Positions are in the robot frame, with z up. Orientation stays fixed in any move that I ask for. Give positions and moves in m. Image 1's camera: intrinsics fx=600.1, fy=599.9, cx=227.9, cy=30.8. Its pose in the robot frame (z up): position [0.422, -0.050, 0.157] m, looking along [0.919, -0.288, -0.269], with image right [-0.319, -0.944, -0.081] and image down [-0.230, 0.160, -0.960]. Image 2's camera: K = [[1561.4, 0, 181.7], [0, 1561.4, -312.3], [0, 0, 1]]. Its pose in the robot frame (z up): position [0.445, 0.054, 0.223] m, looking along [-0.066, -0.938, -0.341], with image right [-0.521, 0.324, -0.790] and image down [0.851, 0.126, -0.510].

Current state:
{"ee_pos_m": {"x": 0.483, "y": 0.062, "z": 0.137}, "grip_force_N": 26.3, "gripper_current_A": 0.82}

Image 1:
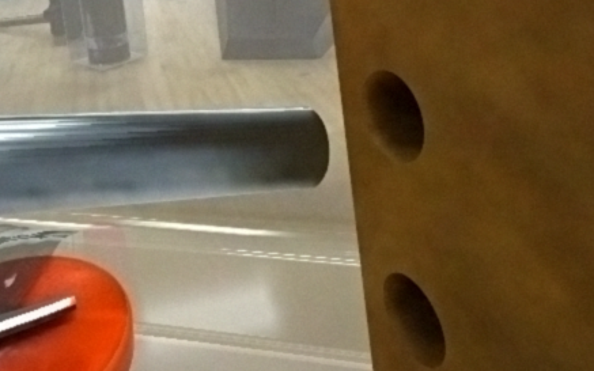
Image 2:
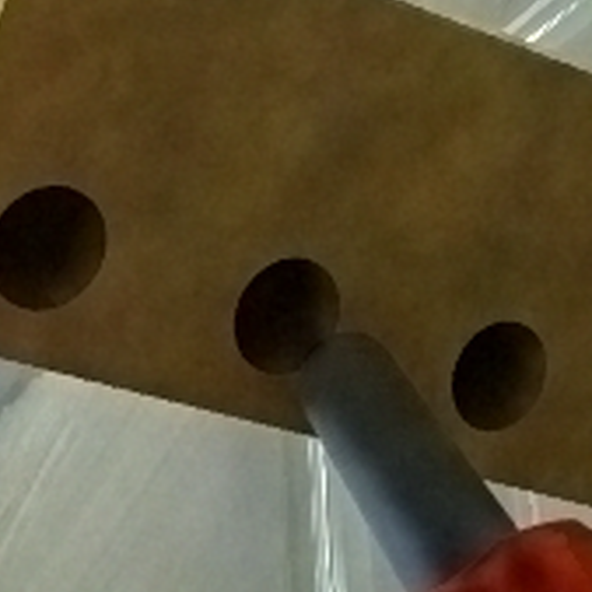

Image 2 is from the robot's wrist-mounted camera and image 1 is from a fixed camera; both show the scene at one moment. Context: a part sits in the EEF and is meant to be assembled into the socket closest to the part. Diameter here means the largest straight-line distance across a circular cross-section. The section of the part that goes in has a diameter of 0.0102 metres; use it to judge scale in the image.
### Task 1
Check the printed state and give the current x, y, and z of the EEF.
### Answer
{"x": 0.483, "y": 0.062, "z": 0.137}

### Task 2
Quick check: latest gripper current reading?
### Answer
0.82 A

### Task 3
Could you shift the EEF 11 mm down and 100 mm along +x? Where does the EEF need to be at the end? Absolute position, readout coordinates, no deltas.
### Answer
{"x": 0.583, "y": 0.062, "z": 0.126}

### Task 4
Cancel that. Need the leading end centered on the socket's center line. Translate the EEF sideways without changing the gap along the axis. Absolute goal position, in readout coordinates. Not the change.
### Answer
{"x": 0.482, "y": 0.062, "z": 0.138}
